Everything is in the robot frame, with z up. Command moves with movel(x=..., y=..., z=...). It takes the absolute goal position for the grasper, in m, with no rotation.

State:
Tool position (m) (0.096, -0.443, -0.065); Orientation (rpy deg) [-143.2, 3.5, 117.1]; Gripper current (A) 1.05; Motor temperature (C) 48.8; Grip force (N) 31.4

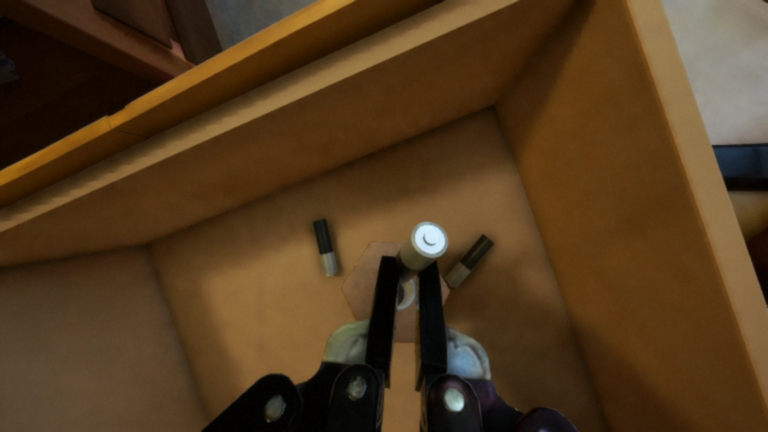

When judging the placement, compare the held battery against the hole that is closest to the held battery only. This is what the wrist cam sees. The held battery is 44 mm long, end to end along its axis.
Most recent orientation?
[-143.2, 3.5, 117.1]
